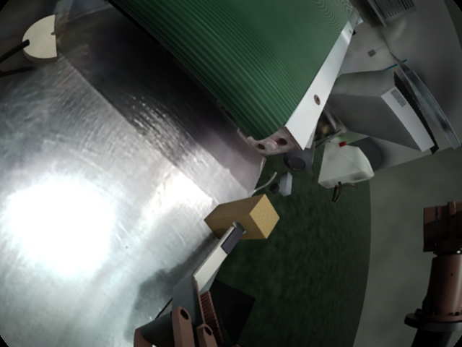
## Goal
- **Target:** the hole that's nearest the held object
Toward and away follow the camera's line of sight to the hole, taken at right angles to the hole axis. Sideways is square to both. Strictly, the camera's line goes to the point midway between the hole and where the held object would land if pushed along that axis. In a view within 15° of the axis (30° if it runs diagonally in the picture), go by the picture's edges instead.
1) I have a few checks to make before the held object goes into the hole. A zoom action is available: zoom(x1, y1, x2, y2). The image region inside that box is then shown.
zoom(190, 200, 290, 300)
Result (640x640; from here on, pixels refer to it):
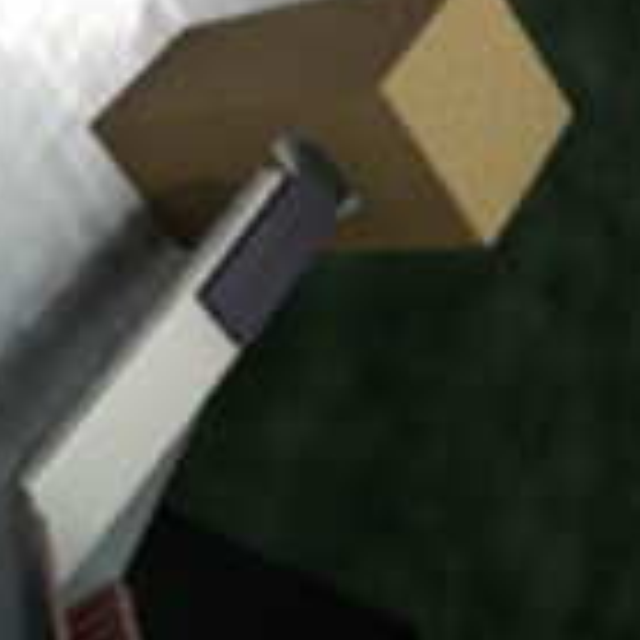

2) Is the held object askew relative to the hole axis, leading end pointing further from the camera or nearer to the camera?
further

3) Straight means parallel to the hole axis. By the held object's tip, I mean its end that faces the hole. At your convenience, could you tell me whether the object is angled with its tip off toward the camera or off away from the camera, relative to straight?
Away

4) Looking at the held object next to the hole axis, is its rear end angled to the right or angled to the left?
right
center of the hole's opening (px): (315, 175)
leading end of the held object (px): (299, 198)
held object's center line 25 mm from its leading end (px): (218, 307)
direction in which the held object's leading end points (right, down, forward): [0.51, -0.50, 0.70]
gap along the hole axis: 5.2 mm
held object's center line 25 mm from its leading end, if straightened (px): (211, 306)
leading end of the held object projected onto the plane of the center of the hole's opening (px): (316, 177)
